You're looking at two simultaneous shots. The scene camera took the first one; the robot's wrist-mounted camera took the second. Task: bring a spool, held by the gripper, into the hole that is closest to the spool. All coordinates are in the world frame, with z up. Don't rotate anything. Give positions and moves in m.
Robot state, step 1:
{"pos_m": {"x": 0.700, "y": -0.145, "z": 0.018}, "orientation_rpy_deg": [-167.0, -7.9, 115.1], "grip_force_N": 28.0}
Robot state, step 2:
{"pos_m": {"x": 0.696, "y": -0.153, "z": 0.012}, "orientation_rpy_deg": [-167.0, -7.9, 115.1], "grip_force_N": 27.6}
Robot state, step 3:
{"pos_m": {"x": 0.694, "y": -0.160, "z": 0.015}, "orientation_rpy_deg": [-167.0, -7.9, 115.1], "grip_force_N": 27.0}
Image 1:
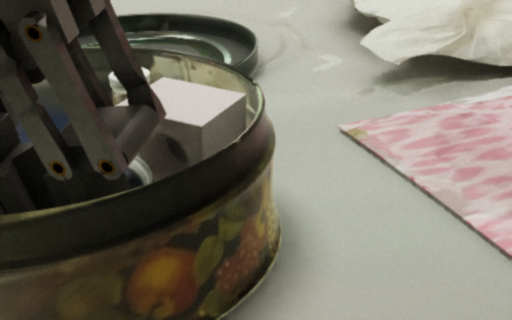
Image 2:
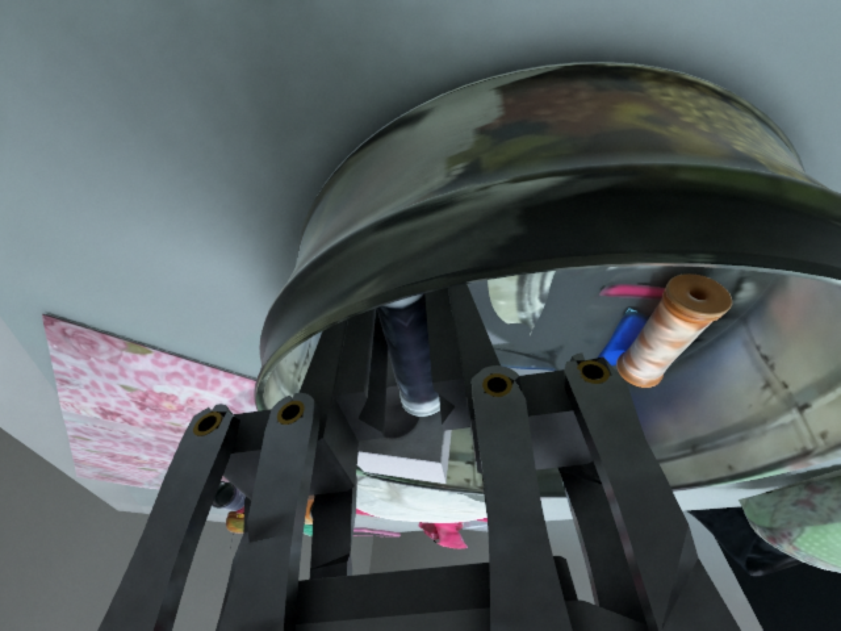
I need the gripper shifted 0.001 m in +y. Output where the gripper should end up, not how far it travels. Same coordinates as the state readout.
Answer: {"x": 0.694, "y": -0.159, "z": 0.015}
